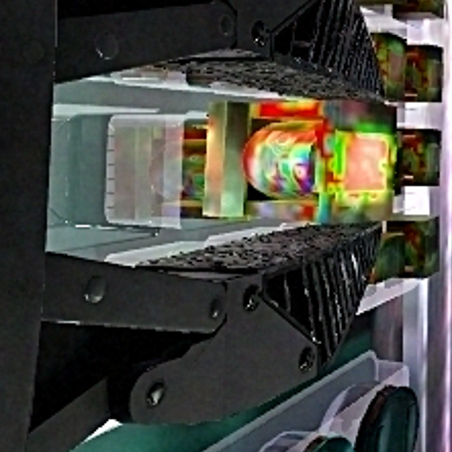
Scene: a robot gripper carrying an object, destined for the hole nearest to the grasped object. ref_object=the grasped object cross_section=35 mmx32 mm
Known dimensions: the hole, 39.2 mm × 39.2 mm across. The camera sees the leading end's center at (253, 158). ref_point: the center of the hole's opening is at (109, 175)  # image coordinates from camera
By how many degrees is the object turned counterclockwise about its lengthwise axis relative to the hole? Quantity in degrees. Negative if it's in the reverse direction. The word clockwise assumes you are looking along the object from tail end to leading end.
-2.0

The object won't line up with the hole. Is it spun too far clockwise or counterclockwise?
It's spun 2.0° too far clockwise.

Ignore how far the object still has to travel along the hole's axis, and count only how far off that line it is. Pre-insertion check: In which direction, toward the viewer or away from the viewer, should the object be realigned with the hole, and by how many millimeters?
Toward the viewer, 15.9 mm

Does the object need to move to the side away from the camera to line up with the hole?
No

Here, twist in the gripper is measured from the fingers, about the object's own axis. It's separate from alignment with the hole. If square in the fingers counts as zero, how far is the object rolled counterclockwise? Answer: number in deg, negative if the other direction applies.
-1.1

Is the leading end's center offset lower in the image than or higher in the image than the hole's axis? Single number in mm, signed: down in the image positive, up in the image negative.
-6.3

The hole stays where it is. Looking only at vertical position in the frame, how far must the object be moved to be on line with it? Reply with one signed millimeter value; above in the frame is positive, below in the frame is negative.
-6.3 mm

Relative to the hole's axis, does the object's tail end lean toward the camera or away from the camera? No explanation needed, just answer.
toward

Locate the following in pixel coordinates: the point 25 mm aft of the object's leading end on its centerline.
(304, 160)

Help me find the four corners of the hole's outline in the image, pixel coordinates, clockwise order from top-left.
(48, 103), (165, 110), (160, 235), (41, 254)

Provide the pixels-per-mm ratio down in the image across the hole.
3.4

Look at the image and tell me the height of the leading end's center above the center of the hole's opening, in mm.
36.0

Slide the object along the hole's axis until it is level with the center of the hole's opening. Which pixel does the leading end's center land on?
(153, 156)

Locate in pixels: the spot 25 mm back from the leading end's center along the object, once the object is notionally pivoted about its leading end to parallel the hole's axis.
(326, 160)

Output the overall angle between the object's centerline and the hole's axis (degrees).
20.9
